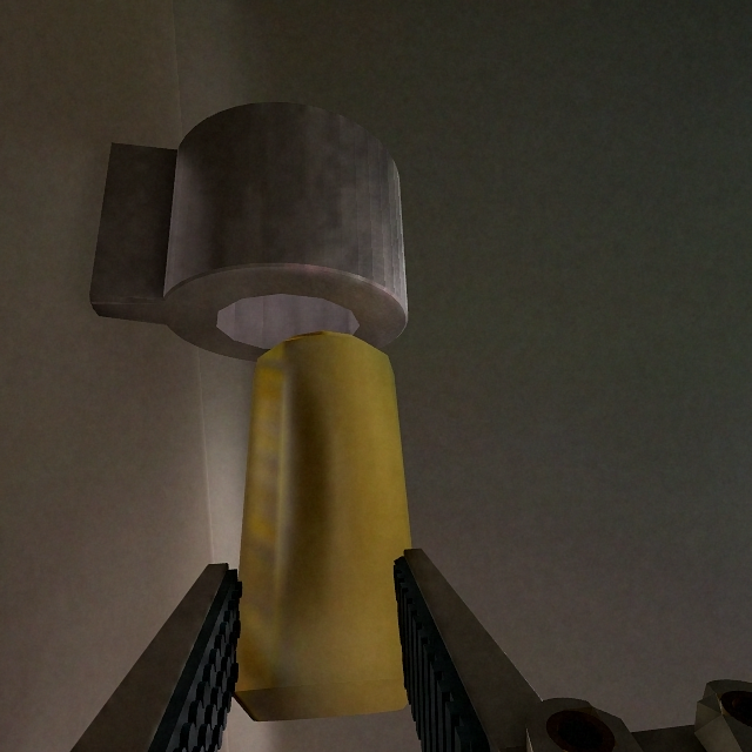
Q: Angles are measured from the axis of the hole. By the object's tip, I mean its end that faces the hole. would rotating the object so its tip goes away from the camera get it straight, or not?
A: no
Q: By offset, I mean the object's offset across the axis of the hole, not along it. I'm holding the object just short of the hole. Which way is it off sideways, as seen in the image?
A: Right.
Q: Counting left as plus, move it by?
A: 10.1 mm
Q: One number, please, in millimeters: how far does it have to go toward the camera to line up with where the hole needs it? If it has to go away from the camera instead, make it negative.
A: +2.3 mm
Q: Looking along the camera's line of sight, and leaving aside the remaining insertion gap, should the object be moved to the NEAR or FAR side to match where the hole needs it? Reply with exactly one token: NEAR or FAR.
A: NEAR
